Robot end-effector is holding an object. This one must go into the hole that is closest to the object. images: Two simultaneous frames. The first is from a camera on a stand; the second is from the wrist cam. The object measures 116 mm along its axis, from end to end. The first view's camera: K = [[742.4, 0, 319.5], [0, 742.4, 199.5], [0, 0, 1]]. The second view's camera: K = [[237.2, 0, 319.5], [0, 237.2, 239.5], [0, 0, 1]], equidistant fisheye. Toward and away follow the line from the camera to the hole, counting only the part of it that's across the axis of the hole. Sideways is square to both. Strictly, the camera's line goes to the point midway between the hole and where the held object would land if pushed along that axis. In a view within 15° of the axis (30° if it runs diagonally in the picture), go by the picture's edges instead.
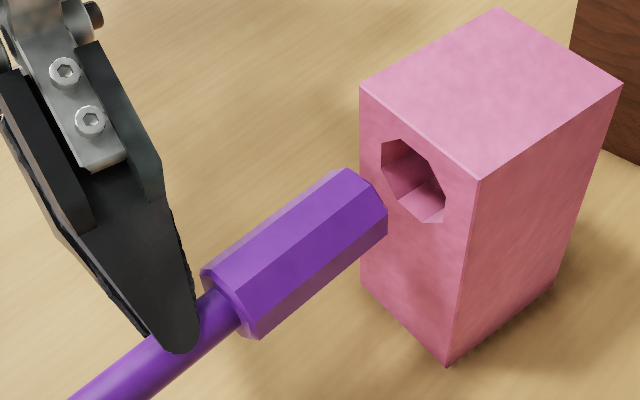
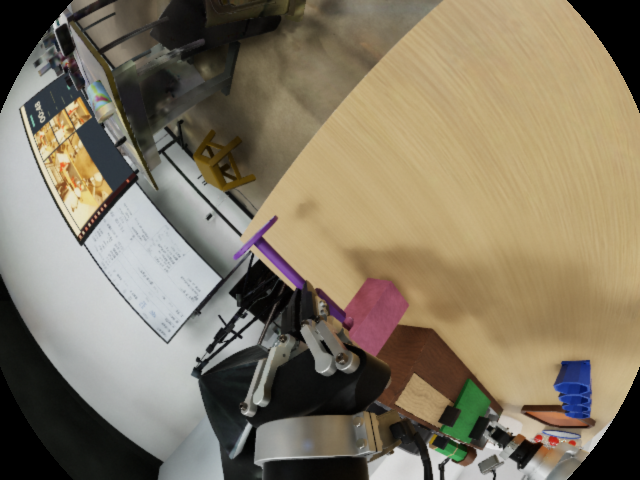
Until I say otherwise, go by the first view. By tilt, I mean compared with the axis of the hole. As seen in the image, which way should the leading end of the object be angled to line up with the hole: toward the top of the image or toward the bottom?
bottom

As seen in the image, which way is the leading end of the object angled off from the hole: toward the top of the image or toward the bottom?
top

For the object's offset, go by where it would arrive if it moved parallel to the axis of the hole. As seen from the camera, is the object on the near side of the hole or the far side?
far

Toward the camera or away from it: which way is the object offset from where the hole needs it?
Away

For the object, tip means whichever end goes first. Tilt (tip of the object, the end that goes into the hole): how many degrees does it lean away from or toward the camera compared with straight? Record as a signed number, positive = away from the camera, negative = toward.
2°
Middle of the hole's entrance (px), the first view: (411, 182)
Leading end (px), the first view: (362, 199)
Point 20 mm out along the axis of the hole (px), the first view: (344, 225)
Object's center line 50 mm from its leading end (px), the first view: (186, 337)
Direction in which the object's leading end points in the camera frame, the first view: [0.73, -0.56, 0.40]
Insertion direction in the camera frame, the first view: [0.79, -0.49, 0.37]
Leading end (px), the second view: (339, 320)
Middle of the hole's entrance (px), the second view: (344, 325)
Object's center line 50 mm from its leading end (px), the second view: (304, 287)
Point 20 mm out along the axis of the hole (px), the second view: (333, 315)
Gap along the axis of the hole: 12.3 mm
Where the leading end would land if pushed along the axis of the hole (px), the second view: (346, 326)
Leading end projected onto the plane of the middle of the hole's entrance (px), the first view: (402, 173)
